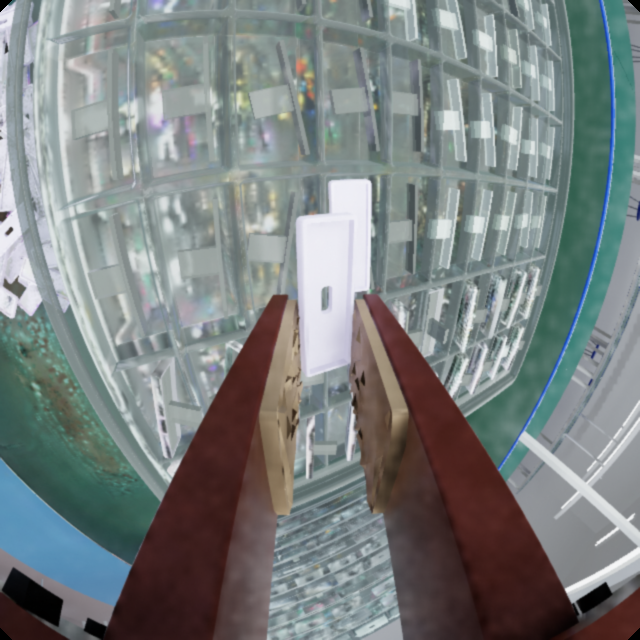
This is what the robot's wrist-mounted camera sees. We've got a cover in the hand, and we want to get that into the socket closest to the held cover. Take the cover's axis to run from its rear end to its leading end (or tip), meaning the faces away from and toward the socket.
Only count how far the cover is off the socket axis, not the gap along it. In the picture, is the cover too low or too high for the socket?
It's too low in the picture.

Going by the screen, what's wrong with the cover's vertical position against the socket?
It's low
